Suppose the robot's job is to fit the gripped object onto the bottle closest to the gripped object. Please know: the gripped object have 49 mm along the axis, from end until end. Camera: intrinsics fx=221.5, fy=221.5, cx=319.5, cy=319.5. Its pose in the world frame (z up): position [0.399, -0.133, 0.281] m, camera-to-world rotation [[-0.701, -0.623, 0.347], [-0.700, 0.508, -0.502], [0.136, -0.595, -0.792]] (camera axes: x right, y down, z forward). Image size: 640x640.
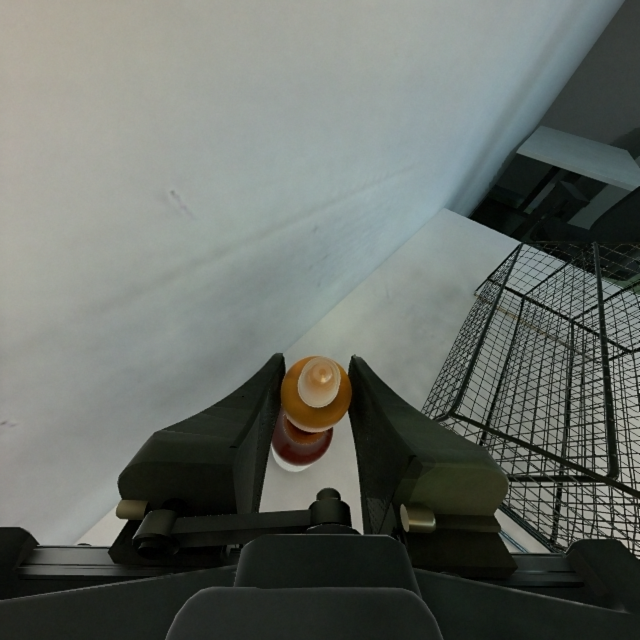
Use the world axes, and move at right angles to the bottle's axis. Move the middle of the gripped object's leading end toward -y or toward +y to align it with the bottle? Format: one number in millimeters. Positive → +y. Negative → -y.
0
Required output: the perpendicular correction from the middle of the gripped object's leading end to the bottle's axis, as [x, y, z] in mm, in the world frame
[-0.1, 0.1, 0.0]
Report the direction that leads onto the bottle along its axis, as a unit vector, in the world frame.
[0.00, 0.00, -1.00]
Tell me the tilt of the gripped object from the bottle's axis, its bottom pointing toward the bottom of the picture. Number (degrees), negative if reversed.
-8.1
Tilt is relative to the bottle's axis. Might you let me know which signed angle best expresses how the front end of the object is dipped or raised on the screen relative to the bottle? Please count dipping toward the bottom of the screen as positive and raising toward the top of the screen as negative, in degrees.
-8.1°
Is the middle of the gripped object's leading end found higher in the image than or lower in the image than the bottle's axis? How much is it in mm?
0 mm
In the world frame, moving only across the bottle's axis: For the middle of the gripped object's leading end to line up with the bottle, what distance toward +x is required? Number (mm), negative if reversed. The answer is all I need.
0
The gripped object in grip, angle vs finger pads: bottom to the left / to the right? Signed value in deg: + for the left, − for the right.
-0.1
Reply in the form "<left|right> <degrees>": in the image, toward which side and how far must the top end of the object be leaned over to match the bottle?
right 4.4
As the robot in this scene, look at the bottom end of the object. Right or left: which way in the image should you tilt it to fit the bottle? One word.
left
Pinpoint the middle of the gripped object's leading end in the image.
(314, 395)
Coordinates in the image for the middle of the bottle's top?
(308, 412)
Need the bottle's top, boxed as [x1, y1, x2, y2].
[288, 392, 328, 435]
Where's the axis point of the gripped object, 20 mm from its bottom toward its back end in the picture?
(316, 386)
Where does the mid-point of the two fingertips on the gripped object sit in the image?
(316, 369)
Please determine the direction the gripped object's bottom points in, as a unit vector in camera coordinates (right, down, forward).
[-0.06, 0.48, 0.87]
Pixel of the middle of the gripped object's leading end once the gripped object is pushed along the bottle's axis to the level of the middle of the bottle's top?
(308, 412)
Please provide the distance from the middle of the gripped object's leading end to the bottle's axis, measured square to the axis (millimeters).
0 mm
